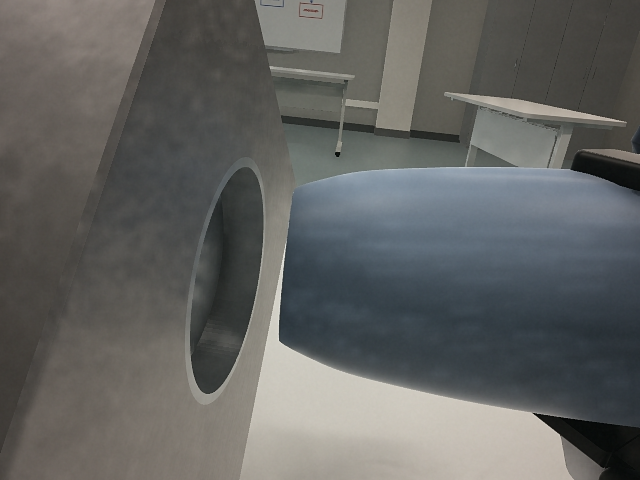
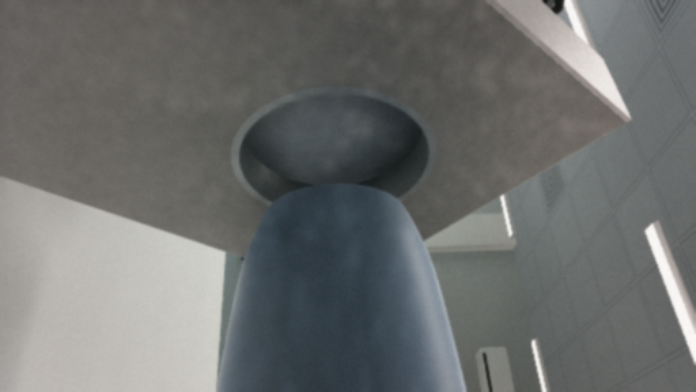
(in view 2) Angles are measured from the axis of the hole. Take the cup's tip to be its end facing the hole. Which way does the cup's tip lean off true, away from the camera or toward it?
Toward
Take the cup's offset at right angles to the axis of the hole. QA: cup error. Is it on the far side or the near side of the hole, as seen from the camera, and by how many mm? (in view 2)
Far side, 14.2 mm
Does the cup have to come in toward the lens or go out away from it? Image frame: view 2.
in
